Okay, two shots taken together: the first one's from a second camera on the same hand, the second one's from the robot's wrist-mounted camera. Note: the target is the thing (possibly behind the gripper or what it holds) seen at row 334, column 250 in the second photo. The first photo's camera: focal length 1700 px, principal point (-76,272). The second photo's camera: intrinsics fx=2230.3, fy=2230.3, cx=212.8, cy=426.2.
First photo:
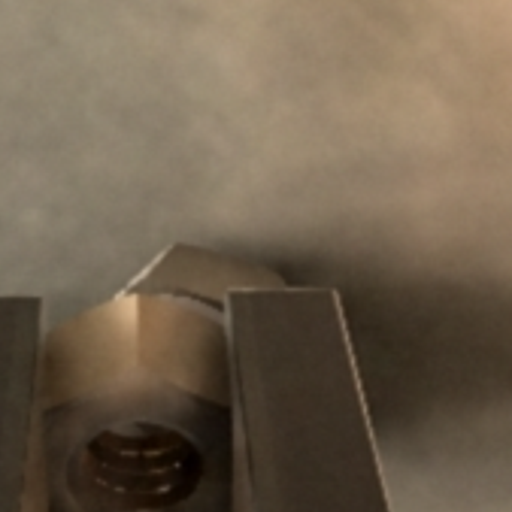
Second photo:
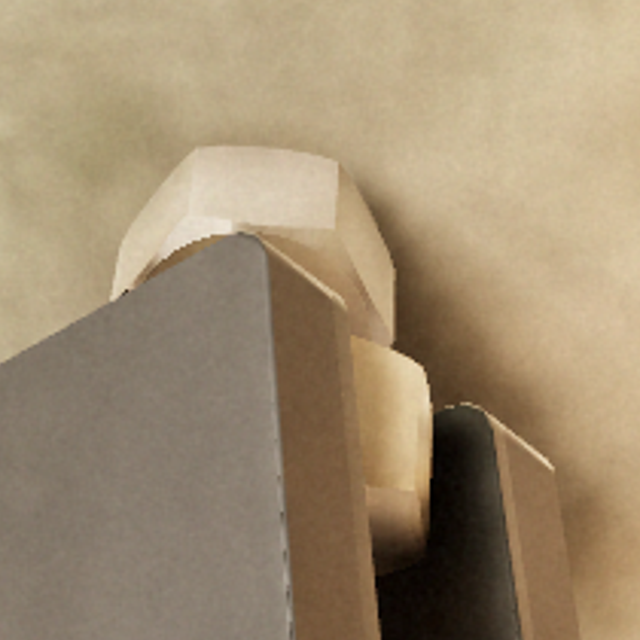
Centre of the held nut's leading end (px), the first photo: (139,386)
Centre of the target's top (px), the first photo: (175,385)
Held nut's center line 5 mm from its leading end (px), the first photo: (140,436)
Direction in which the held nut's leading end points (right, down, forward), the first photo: [0.10, -0.58, 0.81]
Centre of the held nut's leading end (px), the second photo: (293,393)
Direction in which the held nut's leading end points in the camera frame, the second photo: [0.08, -0.87, 0.49]
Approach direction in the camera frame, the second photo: [0.07, -0.61, 0.79]
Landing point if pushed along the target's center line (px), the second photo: (299,306)
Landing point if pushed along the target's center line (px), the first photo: (176,340)

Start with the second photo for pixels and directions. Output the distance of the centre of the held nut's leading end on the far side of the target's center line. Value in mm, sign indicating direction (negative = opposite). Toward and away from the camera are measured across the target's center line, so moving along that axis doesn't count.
-2.2

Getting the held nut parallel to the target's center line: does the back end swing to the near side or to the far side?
Near side

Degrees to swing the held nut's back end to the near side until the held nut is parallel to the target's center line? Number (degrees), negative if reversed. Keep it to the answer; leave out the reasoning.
23

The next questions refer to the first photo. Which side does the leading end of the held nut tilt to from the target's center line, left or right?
Left
